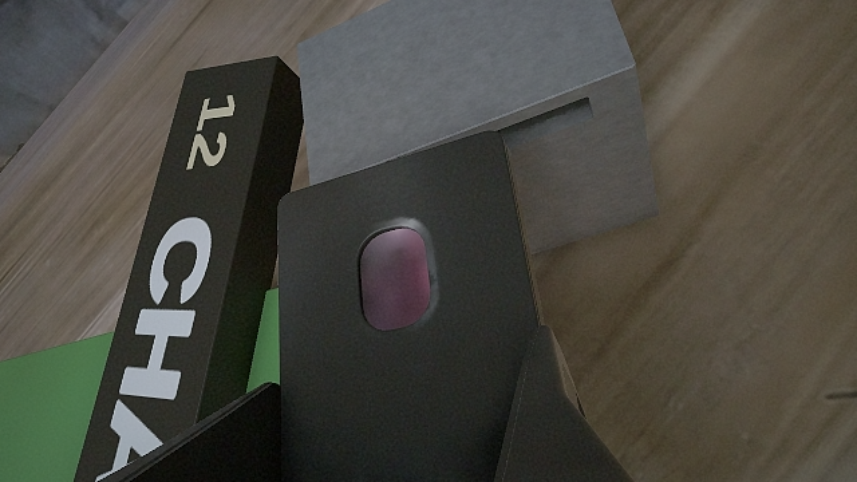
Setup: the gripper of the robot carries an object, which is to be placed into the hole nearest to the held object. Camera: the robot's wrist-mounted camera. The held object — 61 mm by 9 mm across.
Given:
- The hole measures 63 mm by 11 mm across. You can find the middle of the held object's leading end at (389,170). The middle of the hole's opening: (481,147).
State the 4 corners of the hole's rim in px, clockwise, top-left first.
(375,176), (588,96), (594,117), (391,191)

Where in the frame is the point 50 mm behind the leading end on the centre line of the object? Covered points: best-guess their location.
(408,367)

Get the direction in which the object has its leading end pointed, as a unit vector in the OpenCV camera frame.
[-0.11, -0.91, 0.40]

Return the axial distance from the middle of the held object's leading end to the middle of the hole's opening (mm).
12 mm

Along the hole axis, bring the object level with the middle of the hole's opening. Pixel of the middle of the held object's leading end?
(383,132)

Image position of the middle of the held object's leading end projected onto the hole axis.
(490,182)

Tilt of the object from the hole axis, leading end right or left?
right

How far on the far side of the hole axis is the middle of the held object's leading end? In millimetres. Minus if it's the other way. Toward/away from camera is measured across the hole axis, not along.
-17

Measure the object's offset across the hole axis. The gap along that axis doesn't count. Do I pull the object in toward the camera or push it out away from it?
Push it out away from the camera, 17 mm.
